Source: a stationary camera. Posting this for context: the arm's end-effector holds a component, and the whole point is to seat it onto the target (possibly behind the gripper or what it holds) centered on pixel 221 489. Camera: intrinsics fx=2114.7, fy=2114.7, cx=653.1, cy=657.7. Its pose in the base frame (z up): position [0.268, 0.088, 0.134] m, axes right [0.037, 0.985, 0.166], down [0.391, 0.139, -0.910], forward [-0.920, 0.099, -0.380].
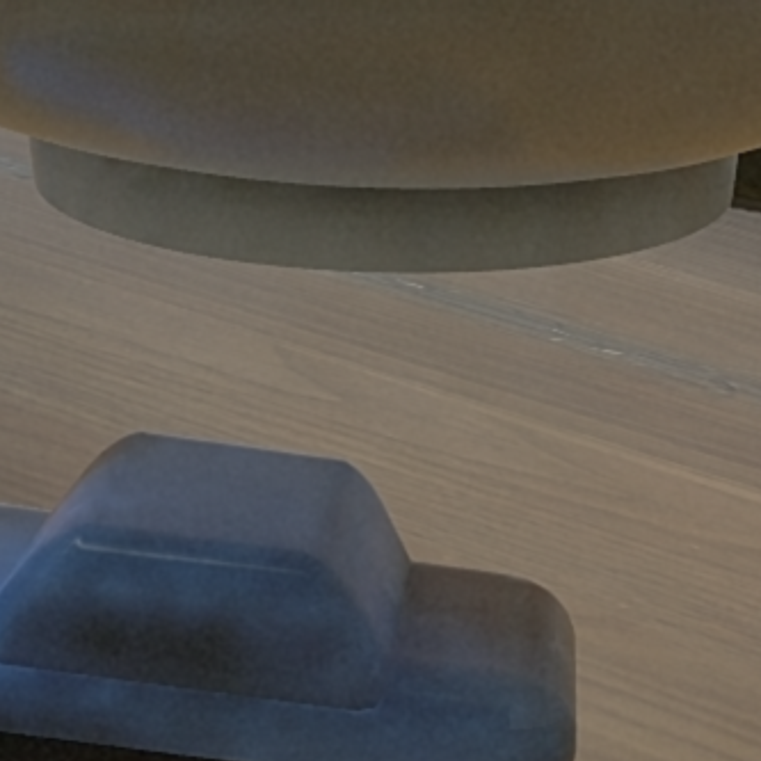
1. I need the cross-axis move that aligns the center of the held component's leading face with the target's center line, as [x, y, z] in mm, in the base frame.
[1.2, -10.8, 0.0]
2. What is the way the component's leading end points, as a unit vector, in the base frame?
[-0.06, 0.12, -0.99]
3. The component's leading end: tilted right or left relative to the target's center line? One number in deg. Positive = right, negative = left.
7
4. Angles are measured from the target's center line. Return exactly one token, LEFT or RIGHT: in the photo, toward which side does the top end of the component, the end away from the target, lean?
LEFT
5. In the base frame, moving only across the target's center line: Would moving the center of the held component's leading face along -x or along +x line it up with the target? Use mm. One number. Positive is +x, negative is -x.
1
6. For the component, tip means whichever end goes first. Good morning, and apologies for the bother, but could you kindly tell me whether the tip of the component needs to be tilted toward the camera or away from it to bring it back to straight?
Toward
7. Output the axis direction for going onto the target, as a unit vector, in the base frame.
[0.00, 0.00, -1.00]
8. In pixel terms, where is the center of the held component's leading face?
(390, 174)
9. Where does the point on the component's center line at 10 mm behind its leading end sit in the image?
(390, 47)
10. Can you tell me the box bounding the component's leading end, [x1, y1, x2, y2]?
[33, 100, 733, 273]
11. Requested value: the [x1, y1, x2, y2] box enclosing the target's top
[49, 419, 367, 571]
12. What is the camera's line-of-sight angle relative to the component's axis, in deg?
76
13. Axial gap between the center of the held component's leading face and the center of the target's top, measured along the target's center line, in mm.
28 mm
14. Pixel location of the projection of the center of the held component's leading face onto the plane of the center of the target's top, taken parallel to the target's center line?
(351, 504)
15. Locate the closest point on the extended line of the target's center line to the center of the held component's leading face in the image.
(253, 155)
